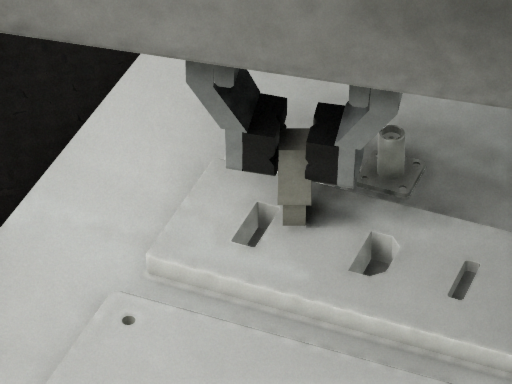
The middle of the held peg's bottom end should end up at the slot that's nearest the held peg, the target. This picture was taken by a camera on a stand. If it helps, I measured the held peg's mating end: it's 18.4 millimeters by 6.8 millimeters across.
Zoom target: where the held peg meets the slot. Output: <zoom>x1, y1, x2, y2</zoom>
<zoom>220, 120, 420, 320</zoom>
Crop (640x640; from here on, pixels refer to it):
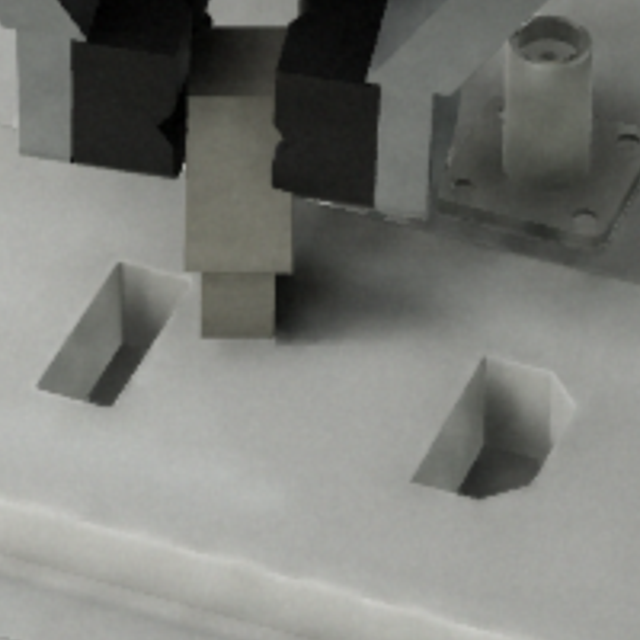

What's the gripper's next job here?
Tilt the held peg's upper end 3° away from the camera, pivoting on its lower end. Turn it 23° clockwise, as seen from its upper end. Shift the held peg 11 mm left and 6 mm towards the camera. Then push it straight in.

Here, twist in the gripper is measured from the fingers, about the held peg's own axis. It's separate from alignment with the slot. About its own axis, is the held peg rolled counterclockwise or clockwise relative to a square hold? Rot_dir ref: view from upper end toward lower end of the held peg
Counterclockwise

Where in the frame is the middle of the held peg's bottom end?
x=237, y=270

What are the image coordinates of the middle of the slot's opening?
x=115, y=332

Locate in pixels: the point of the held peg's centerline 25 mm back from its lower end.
x=240, y=66

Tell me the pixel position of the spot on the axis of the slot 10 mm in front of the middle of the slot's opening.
x=112, y=249

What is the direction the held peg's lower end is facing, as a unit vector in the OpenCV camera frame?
[0.00, 0.74, 0.68]

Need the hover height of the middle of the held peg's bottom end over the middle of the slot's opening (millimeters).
2 mm

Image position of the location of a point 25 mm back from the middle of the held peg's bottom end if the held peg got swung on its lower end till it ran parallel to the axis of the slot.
x=233, y=57

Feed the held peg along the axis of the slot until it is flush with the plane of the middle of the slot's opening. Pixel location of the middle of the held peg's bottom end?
x=237, y=287
